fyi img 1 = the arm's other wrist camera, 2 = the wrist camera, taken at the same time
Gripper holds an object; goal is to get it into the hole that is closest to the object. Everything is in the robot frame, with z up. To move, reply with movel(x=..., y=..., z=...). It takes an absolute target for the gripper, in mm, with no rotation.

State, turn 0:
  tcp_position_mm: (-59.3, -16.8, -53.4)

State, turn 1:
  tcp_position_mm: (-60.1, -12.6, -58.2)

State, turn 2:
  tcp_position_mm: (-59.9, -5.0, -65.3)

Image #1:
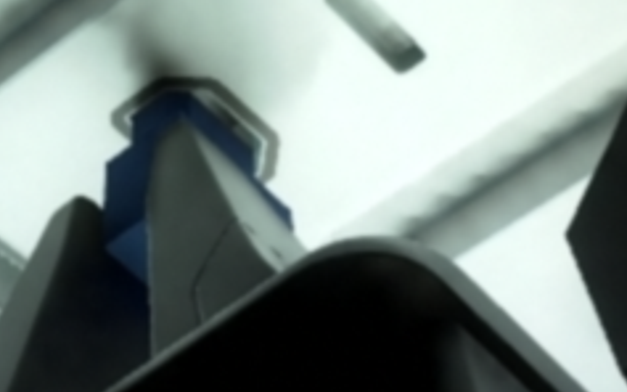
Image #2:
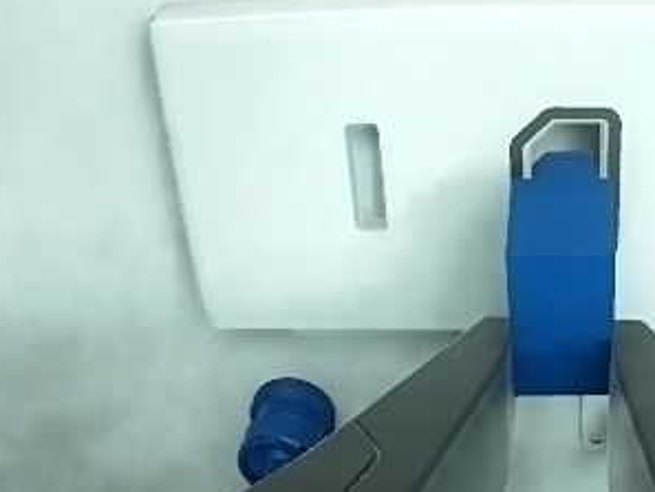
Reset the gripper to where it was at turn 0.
movel(x=-59.3, y=-16.8, z=-53.4)
